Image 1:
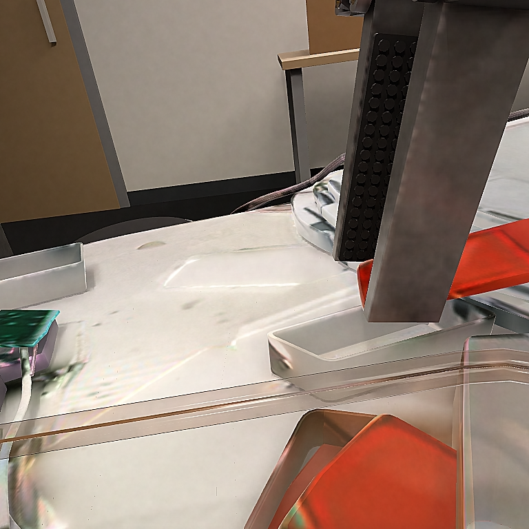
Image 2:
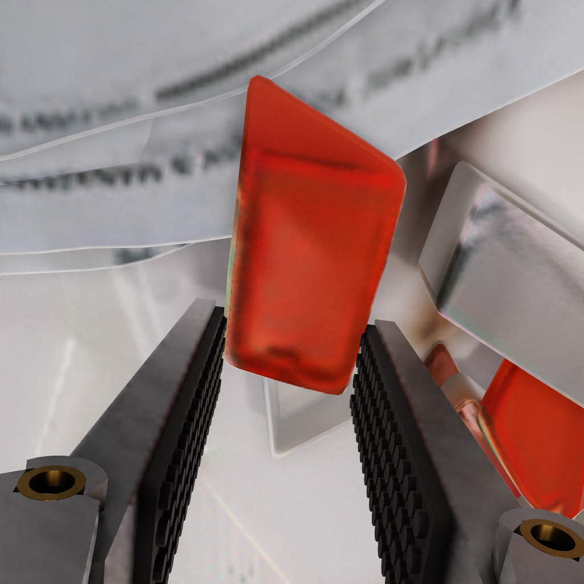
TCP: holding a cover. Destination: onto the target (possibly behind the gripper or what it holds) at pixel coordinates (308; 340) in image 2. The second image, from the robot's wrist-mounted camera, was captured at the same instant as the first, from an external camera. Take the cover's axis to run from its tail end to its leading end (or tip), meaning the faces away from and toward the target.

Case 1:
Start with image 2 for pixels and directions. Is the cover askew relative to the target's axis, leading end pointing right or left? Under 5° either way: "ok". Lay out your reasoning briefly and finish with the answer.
Leading end at [308, 251]
10 mm back along its center line: [307, 277]
If it were straight, that would be at [307, 271]
The difference has a component of 0.2 px right
At about 5.27 px/mm, that's 0.2 / 5.27 = 0.0 mm
Its tail end leans asin(0.0 / 10) = 0° that way
So: ok
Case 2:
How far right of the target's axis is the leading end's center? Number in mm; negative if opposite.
-0.6
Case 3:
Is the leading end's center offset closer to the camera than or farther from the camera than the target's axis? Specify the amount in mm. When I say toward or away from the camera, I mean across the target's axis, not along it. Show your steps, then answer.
Image 2: leading end at [308, 251], target at [308, 340]
Image 1: leading end at [455, 271], target at [377, 321]
Let g be the gap along the axis, d the offset away from image 2's camera, and s the offset to the right in image 2
s ≈ -0.6 mm
In image 2 it looks -18.0 mm out along the axis: 0.5 g + 0.87 d = -18.0
In image 1 it looks 16.8 mm out along the axis: 0.82 g - 0.24 d - 0.53 s = 16.8
Solving: g = 12.0 mm, d = -27.6 mm
So: 27.6 mm closer
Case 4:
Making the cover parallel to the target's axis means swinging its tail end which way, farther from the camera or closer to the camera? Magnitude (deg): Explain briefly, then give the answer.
If it were straight, the cover would be seen about 22° from end-on
It's seen about 29° from end-on
Its tail end leans 29 - 22 = 7° farther from the camera, so its leading end points closer to the camera
So: 7° closer
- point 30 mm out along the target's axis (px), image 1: [376, 240]
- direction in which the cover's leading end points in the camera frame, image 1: [0.24, 0.85, 0.47]
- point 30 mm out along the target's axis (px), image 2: [307, 417]
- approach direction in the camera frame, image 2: [0.03, -0.44, 0.90]
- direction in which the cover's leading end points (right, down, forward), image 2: [0.03, -0.54, 0.84]
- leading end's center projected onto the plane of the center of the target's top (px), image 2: [308, 230]
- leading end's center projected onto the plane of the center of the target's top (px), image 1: [453, 302]
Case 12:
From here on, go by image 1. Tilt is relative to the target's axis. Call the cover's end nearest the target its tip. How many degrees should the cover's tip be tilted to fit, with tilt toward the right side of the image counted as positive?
-6°
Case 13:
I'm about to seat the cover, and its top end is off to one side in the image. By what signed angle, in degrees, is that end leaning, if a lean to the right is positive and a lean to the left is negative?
-6°
